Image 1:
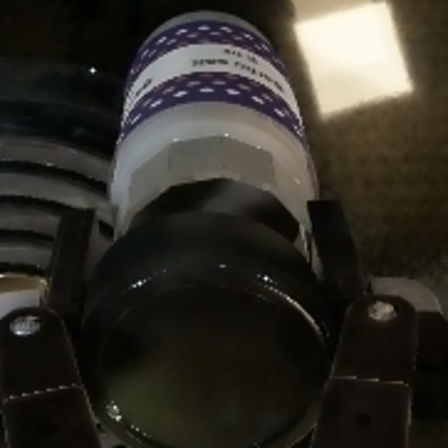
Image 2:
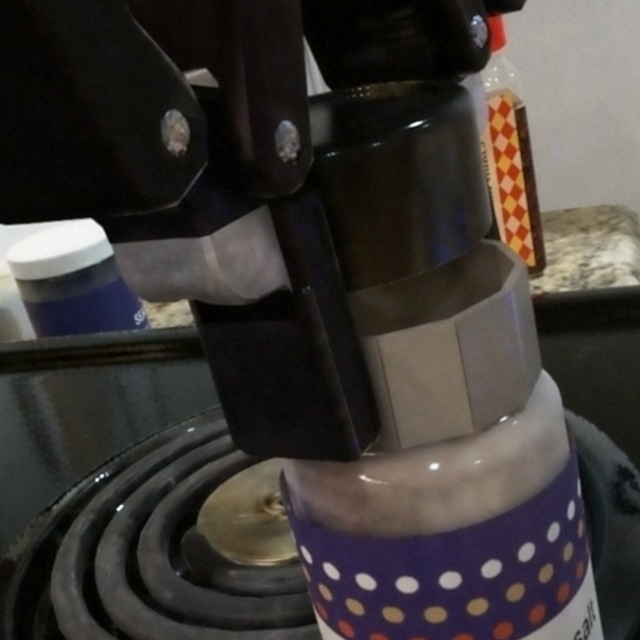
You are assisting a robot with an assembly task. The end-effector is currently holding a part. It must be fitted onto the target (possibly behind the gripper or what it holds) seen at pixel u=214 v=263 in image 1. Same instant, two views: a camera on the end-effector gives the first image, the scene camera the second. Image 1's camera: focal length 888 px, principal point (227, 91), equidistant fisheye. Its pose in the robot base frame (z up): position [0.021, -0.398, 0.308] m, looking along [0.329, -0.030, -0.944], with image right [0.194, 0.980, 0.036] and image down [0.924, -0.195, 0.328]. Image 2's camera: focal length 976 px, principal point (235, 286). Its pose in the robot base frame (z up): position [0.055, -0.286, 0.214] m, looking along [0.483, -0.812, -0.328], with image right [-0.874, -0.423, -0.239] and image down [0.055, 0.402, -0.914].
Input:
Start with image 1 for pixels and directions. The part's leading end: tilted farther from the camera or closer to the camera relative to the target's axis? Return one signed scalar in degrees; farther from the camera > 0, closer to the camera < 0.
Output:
1.0
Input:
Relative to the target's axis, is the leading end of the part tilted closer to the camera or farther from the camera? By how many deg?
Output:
1.0 degrees farther
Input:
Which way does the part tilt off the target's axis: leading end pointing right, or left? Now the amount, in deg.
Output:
0.5 degrees left
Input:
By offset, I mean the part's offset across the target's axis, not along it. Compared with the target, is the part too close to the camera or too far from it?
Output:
Too far
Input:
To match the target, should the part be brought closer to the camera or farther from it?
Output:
Closer
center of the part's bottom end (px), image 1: (203, 312)
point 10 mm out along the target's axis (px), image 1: (215, 291)
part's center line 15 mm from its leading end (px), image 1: (205, 358)
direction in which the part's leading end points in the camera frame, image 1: [-0.04, -0.31, 0.95]
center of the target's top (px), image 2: (388, 283)
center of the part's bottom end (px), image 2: (343, 248)
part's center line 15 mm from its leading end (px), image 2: (323, 155)
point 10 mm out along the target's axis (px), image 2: (375, 219)
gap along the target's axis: 4.5 mm
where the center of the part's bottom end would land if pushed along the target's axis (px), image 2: (349, 276)
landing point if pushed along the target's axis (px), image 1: (203, 300)
